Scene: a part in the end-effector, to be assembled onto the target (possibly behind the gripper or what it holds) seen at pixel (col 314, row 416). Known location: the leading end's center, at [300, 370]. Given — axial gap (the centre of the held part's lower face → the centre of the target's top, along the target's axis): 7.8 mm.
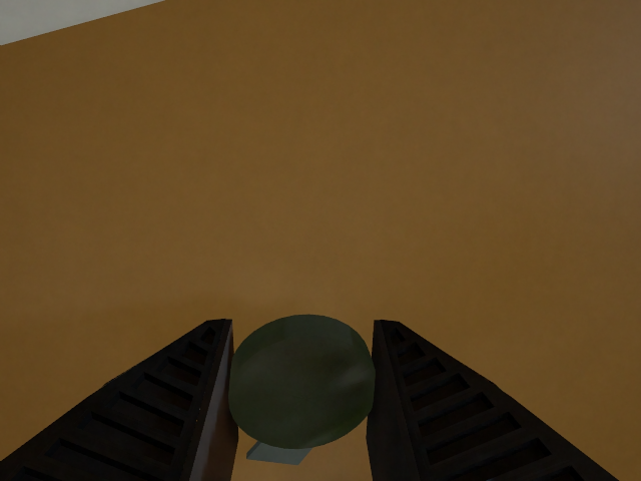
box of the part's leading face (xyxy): [229, 313, 370, 421]
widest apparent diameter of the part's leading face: 142 px
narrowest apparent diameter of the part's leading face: 107 px
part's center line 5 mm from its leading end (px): [303, 390]
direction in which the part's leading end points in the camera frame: [-0.14, -0.47, 0.87]
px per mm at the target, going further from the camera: 4.4
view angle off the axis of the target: 32°
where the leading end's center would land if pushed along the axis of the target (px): [299, 352]
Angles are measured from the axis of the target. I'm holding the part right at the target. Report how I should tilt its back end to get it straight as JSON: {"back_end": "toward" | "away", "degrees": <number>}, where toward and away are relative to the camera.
{"back_end": "toward", "degrees": 15}
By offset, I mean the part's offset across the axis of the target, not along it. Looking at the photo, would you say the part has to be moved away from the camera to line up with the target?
Yes
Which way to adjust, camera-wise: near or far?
Far.
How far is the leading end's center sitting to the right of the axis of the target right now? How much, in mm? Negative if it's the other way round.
-1.6
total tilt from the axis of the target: 15°
